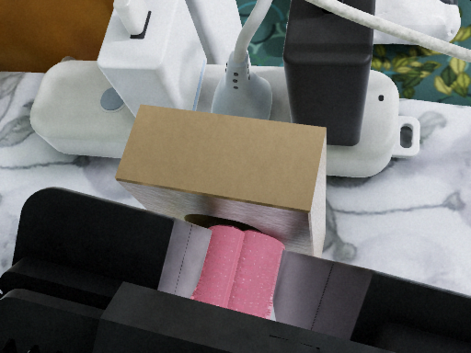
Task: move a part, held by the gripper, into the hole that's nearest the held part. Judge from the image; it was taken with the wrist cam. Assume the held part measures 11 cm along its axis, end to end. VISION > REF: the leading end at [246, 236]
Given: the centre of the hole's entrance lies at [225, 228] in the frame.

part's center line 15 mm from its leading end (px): [236, 278]
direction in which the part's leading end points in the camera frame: [0.24, -0.90, 0.36]
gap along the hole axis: 0.5 mm
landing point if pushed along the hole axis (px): [247, 235]
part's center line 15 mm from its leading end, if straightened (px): [237, 279]
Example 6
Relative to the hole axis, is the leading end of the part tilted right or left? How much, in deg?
0.6° right
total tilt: 1.2°
